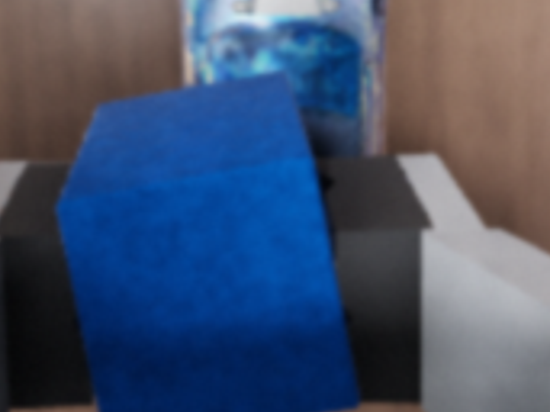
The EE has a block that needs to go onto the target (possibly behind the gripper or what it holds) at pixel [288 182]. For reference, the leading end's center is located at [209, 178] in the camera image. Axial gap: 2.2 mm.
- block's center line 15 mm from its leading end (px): [209, 246]
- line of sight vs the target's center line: 31°
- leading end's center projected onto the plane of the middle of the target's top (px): [210, 168]
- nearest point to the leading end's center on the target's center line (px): [289, 192]

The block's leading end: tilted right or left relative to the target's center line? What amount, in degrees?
left, 3°

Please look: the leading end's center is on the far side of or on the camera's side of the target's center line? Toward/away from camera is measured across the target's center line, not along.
camera's side

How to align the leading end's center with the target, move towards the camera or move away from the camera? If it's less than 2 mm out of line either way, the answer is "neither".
neither

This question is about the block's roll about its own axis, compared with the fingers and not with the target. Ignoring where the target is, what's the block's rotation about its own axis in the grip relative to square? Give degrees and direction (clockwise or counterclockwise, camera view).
10° counterclockwise

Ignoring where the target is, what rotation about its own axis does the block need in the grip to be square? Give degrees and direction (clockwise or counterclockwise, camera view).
10° clockwise

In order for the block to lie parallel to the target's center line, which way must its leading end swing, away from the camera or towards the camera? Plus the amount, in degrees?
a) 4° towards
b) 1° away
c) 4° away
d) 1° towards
a

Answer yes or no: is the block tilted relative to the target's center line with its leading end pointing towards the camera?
no

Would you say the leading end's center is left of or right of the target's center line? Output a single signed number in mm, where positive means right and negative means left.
-10

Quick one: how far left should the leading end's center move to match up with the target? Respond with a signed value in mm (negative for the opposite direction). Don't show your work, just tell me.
-10

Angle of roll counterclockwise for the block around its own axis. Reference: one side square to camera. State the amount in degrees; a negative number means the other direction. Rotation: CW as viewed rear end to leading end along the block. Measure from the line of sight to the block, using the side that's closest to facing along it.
11
